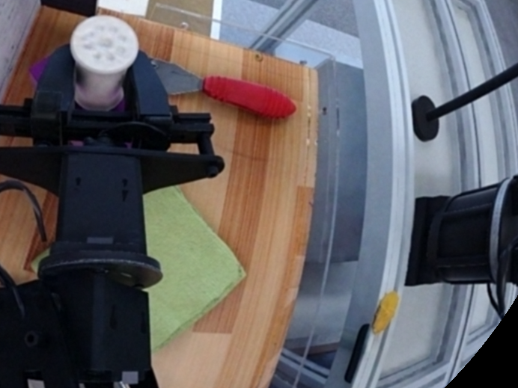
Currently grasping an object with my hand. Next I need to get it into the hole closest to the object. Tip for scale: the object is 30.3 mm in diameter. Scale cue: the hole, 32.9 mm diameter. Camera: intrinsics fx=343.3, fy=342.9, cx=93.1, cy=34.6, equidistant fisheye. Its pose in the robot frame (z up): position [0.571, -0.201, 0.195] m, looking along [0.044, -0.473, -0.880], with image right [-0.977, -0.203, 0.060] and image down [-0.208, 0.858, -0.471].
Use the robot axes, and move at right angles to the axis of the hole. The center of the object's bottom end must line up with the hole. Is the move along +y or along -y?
-y
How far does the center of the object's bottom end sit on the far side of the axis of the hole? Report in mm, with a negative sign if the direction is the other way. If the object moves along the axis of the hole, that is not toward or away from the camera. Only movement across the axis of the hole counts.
-2.3
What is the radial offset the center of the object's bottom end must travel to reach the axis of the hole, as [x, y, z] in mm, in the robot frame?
[0.1, -2.3, 0.0]
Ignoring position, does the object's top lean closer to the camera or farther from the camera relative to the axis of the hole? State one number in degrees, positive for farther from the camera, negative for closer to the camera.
+4
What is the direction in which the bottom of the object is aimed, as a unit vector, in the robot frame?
[-0.03, 0.06, -1.00]
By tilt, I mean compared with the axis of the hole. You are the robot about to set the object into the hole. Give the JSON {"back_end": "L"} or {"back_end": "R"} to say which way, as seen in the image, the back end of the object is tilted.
{"back_end": "L"}
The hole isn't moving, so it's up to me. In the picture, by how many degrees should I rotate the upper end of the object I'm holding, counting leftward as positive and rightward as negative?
-2°
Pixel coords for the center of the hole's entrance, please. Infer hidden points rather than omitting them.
(98, 85)
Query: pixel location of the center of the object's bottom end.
(98, 87)
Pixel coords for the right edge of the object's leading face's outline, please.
(124, 93)
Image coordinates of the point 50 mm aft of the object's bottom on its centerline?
(104, 42)
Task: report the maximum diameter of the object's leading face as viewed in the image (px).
53 px
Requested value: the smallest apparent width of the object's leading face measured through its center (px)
48 px
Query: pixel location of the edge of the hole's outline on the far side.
(103, 60)
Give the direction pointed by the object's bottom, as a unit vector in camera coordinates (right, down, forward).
[-0.05, 0.53, 0.85]
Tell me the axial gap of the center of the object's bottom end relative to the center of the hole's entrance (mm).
2.9 mm
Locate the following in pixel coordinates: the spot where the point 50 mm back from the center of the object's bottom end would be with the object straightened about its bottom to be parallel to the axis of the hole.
(106, 49)
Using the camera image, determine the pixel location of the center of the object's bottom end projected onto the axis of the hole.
(98, 84)
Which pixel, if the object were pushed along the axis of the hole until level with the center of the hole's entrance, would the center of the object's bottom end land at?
(97, 89)
